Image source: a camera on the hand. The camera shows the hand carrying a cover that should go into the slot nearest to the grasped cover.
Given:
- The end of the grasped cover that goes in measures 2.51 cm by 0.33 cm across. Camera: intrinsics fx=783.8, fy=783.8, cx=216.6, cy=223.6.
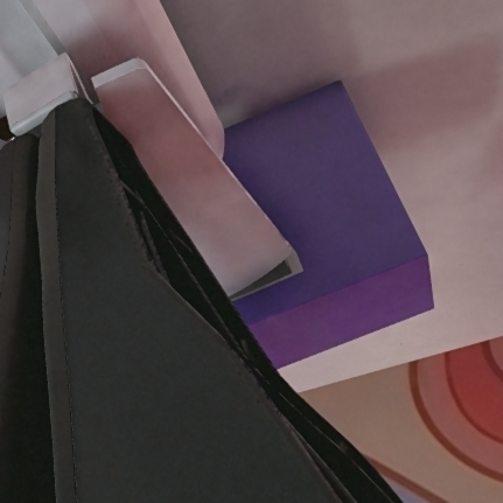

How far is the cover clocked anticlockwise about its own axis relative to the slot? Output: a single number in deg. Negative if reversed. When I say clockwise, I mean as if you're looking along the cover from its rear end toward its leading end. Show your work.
Across its leading end, its midline runs from [191, 310] to [278, 262]
Matched to the slot, that would run from [189, 306] to [280, 265]
So it's rolled about 5° anticlockwise
Final answer: 5

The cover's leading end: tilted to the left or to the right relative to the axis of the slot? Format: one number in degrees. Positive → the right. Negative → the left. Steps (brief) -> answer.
Leading end at [234, 286]
50 mm back along its center line: [96, 158]
If it were straight, that would be at [131, 139]
The difference has a component of 35.3 px to the left
At about 7.43 px/mm, that's 35.3 / 7.43 = 4.8 mm
Its rear end leans asin(4.8 / 50) = 6° that way, so its leading end points to the right
Final answer: 6

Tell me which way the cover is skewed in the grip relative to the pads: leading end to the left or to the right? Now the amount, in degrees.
right, 1°

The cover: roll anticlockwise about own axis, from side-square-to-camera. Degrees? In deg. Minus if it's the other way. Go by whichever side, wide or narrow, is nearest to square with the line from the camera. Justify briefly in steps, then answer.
Across its leading end, its midline runs from [191, 310] to [278, 262]
Square to the camera, that would run from [200, 324] to [268, 249]
So it's rolled about 21° clockwise
Final answer: -21

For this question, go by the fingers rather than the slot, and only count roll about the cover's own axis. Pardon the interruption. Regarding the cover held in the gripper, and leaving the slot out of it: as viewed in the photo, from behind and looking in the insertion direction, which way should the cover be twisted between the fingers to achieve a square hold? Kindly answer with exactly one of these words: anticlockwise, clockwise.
clockwise

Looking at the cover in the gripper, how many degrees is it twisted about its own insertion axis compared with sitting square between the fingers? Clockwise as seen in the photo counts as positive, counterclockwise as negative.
-2°

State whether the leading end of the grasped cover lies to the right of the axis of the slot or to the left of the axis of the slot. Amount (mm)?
right, 3.8 mm

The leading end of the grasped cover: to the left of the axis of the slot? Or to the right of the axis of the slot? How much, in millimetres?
right, 3.8 mm

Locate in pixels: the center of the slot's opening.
[215, 288]

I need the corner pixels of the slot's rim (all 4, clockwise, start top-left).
[140, 301], [281, 244], [293, 274], [148, 332]

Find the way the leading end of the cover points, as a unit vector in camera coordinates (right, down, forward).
[0.37, 0.39, 0.84]

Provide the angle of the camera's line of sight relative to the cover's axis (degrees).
28°

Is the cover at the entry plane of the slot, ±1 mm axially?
yes

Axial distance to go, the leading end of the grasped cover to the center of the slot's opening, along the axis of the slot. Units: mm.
0.5 mm

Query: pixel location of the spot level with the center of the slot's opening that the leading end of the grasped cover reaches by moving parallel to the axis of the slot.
[235, 287]

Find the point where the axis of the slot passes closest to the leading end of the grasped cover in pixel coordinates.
[214, 287]
